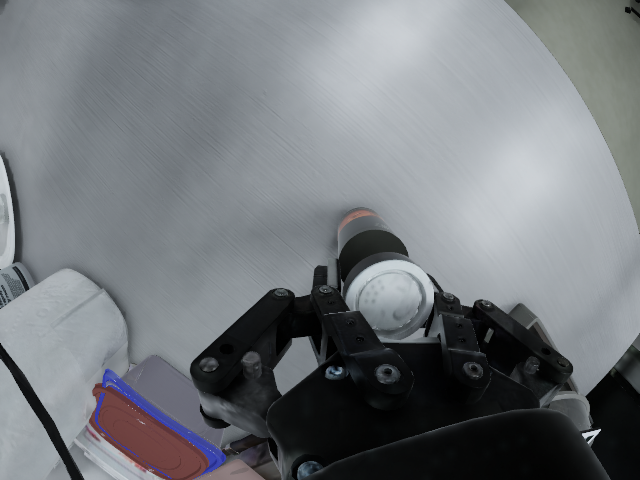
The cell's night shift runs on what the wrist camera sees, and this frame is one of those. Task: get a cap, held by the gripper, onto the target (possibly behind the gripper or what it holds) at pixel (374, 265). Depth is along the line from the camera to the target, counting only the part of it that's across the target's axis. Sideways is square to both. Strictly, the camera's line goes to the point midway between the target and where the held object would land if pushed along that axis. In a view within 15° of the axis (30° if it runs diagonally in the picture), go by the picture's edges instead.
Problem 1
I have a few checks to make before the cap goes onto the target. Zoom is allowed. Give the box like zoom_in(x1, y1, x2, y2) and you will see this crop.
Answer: zoom_in(300, 200, 450, 350)
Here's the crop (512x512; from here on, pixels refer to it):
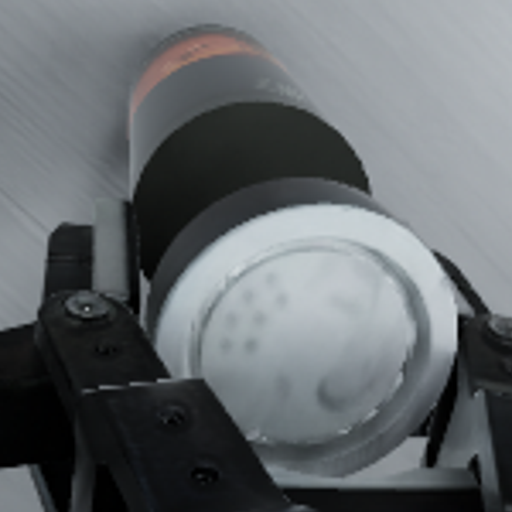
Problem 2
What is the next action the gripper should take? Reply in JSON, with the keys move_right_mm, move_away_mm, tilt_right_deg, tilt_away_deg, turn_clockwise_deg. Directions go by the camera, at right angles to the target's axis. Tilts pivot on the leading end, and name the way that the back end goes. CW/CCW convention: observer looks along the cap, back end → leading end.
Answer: {"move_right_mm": -0.7, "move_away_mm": -4.5, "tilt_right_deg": -3, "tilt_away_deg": 0, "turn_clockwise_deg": 0}
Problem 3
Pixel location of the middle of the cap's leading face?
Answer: (289, 316)
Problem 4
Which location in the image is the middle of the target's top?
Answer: (253, 221)
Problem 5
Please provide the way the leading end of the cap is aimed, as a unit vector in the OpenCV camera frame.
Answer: [0.01, -0.24, 0.97]
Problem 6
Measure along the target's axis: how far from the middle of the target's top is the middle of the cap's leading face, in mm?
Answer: 27 mm
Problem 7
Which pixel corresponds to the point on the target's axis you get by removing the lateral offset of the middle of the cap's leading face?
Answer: (276, 290)
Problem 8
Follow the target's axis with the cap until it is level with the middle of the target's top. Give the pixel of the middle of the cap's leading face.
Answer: (265, 244)
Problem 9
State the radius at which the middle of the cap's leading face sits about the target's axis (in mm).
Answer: 5
